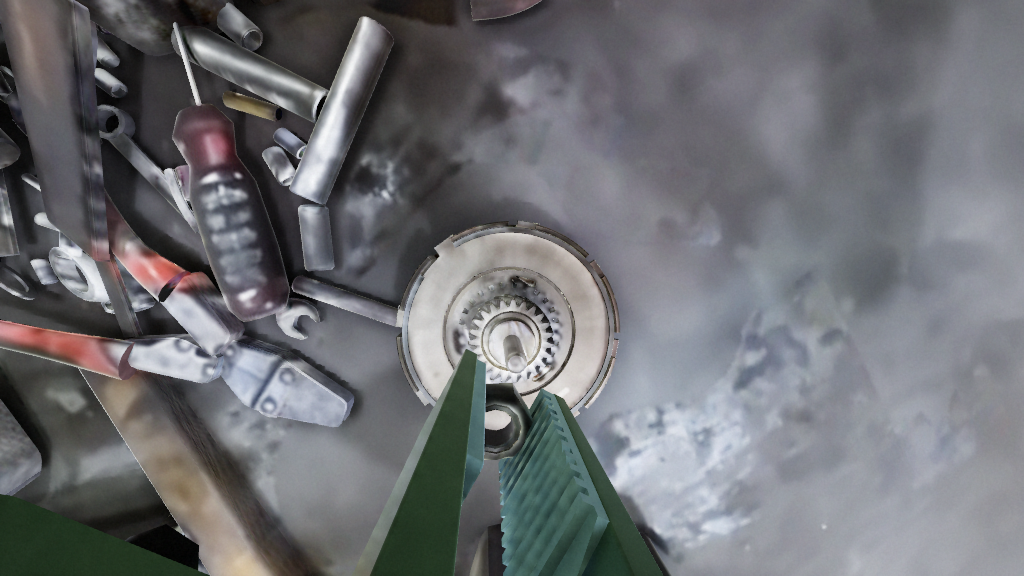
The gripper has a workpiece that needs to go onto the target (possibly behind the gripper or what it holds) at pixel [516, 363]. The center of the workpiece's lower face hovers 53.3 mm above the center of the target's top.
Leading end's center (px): (494, 413)
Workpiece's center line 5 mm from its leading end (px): (495, 422)
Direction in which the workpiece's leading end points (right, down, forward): [-0.07, -0.11, 0.99]
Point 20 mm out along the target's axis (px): (520, 380)
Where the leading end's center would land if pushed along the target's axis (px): (493, 357)
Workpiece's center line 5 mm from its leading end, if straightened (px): (495, 422)
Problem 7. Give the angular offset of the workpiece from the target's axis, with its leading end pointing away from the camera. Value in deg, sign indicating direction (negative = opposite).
-1
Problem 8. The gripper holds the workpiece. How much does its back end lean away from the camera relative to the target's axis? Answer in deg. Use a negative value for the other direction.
1
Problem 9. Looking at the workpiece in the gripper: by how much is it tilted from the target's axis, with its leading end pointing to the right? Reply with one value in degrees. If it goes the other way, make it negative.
-1
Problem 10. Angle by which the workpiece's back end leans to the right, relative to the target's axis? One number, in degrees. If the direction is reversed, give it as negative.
1
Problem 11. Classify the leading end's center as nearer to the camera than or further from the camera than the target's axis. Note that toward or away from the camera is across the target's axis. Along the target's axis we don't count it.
Nearer
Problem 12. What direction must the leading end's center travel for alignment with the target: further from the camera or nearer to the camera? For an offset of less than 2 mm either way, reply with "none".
Further
